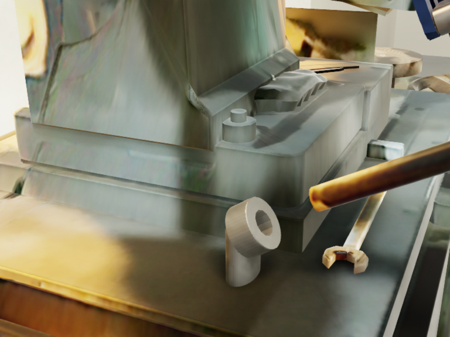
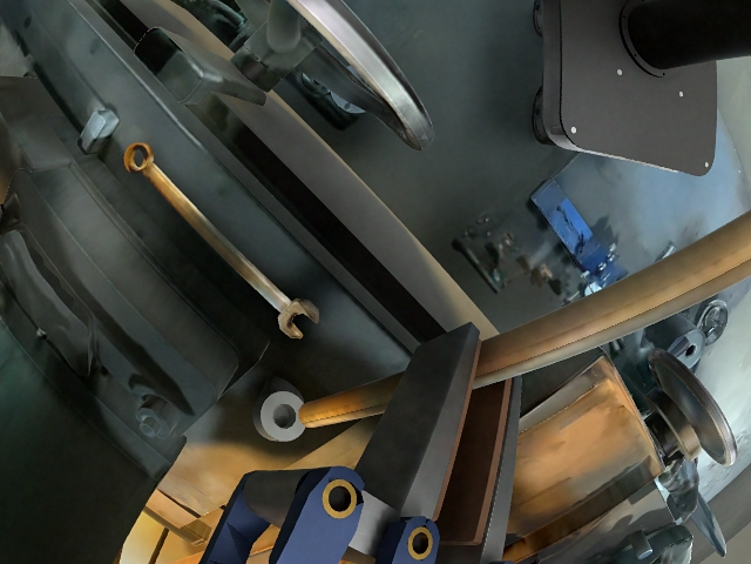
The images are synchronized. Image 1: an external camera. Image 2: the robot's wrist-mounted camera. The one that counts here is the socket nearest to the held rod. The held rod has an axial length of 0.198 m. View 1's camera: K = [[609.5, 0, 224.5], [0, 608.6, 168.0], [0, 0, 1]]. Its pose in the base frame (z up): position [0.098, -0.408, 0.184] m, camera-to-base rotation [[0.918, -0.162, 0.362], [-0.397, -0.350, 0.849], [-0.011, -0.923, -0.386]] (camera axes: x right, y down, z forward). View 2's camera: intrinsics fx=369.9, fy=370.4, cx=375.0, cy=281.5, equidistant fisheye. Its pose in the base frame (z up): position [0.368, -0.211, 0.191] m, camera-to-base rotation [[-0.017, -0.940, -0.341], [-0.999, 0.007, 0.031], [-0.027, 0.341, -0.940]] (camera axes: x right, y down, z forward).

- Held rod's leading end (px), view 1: (315, 199)
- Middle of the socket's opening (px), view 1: (264, 222)
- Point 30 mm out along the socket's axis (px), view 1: (310, 202)
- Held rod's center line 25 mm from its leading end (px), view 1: (361, 184)
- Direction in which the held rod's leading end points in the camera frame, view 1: [-0.80, 0.31, 0.51]
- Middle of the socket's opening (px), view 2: (284, 416)
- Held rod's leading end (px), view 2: (309, 415)
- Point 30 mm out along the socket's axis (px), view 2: (306, 414)
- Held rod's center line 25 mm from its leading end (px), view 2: (336, 408)
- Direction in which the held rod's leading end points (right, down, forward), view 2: [-0.62, 0.41, 0.67]
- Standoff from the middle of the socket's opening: 33 mm
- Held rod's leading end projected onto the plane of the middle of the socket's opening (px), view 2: (284, 417)
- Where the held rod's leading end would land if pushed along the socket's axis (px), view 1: (263, 222)
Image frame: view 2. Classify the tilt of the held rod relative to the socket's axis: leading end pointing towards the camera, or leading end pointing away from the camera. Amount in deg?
4 deg towards
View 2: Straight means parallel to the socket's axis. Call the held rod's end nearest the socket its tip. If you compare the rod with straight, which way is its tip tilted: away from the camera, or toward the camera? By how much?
Toward the camera, 4 degrees
